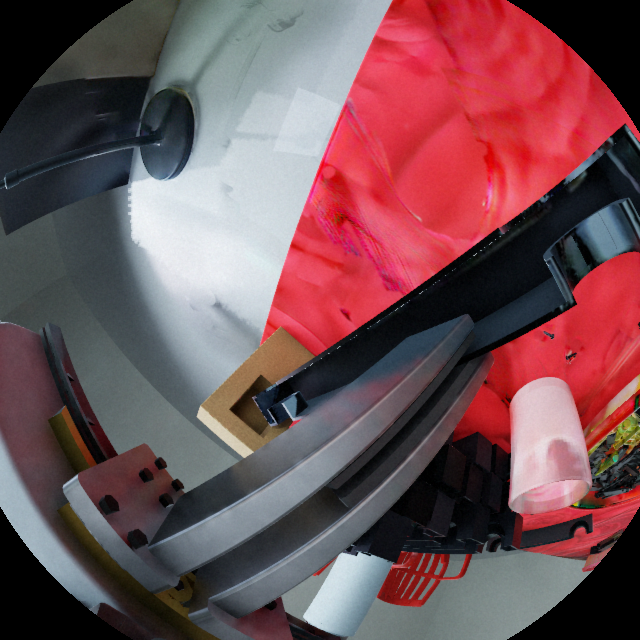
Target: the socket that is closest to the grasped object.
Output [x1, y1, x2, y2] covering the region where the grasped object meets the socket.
[210, 310, 380, 480]
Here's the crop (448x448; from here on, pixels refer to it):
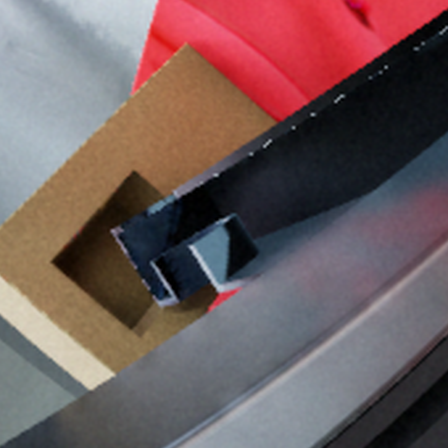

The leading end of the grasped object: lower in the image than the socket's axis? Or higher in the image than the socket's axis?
higher

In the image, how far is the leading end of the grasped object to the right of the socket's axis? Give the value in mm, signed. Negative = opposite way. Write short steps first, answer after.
Leading end at x=180, y=240, socket at x=136, y=250
Gap along the axis ≈ 3.0 mm
Pushed straight in, it lands at x=176, y=243
Its miss has a component of 39.3 px right
Scale that way ≈ 3.78 px/mm
Offset = 39.3 / 3.78 = 10.4 mm
Answer: 10.4

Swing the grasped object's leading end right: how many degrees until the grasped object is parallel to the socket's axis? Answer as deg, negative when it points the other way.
2

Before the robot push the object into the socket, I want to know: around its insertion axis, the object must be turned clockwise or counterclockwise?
Counterclockwise

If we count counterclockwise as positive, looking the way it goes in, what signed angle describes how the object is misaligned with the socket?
-17°

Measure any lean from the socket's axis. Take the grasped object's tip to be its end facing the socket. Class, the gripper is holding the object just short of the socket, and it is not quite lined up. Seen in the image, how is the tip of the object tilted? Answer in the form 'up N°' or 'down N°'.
up 7°

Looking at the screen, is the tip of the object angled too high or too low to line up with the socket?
Too high
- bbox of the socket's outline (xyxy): [50, 169, 214, 338]
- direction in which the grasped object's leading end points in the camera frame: [-0.51, 0.44, 0.74]
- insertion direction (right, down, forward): [-0.49, 0.55, 0.68]
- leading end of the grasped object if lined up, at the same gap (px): x=140, y=247
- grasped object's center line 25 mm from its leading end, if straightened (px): x=220, y=207
